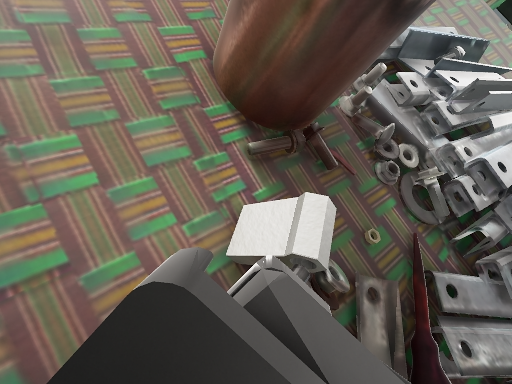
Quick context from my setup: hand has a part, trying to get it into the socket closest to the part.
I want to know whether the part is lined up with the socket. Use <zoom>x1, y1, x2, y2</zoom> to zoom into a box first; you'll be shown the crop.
<zoom>260, 220, 360, 320</zoom>
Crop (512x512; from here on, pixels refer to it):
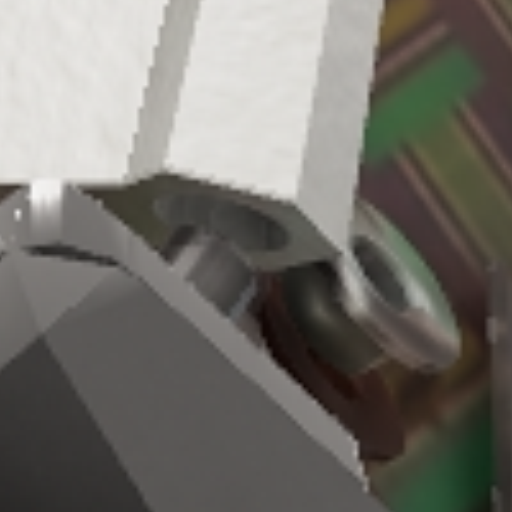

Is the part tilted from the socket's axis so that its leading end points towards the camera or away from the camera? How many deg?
Away, 3°

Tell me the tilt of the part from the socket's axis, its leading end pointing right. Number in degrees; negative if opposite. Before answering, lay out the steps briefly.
Leading end at (219, 250)
10 mm back along its center line: (166, 329)
If it were straight, that would be at (200, 347)
The difference has a component of 37.6 px left
At about 10.31 px/mm, that's 37.6 / 10.31 = 3.6 mm
Its back end leans asin(3.6 / 10) = 21° that way, so its leading end points right
So: +21
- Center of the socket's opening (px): (220, 223)
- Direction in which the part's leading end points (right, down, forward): [0.61, -0.66, 0.43]
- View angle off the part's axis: 71°
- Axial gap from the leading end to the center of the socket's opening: 2.2 mm
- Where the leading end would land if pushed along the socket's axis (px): (223, 230)
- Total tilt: 22°
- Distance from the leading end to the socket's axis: 1.8 mm
